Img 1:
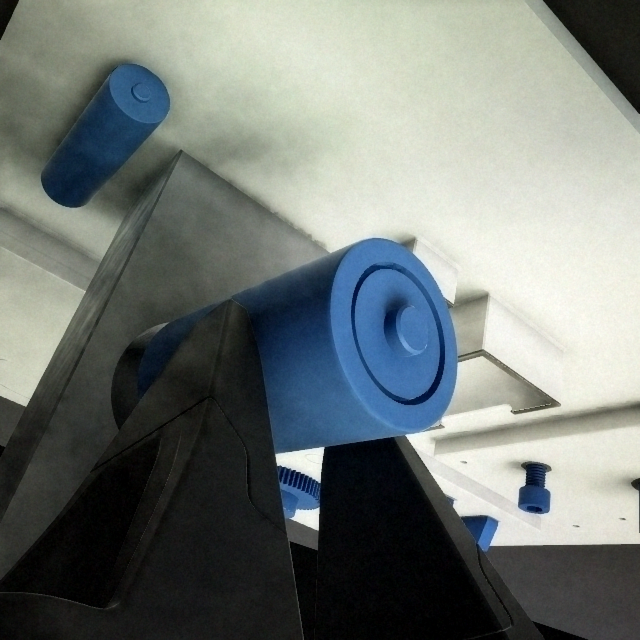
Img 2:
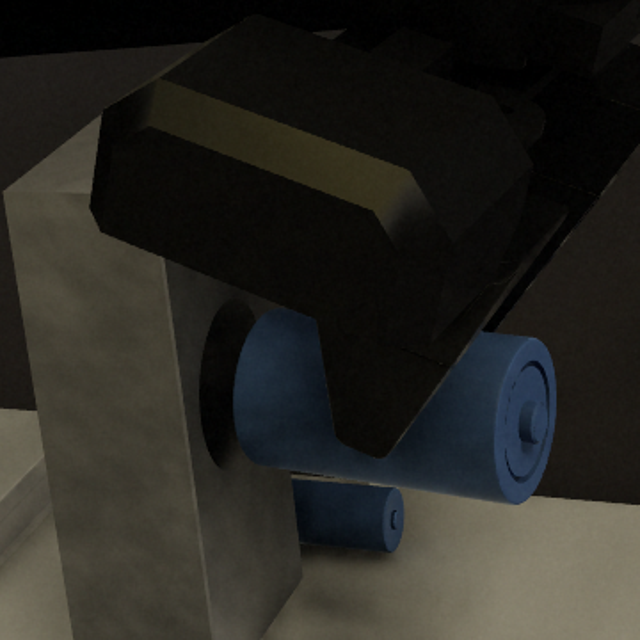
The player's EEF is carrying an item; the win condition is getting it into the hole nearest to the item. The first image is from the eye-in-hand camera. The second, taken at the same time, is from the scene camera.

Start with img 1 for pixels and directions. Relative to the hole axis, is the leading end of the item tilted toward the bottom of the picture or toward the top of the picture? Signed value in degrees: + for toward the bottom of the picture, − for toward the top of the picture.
-4
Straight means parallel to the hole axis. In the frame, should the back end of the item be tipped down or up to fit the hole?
up
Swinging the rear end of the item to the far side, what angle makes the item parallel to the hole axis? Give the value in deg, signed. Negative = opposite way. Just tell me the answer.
-6
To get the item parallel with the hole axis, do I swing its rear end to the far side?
No
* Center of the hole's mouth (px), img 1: (187, 396)
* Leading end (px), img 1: (201, 389)
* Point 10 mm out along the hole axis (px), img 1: (208, 388)
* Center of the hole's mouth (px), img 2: (232, 384)
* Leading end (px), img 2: (267, 386)
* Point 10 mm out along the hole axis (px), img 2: (276, 387)
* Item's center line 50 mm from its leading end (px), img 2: (489, 416)
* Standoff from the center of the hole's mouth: 7.6 mm
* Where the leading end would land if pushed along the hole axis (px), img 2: (233, 384)
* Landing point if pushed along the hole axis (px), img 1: (186, 395)
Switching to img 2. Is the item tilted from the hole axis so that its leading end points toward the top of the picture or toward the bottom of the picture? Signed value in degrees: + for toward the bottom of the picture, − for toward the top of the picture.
-4
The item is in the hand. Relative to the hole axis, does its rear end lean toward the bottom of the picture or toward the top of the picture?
Down
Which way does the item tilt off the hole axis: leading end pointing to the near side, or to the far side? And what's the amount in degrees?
Far side, 6°
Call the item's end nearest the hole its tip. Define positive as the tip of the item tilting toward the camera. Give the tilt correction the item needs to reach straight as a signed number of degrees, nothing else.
6
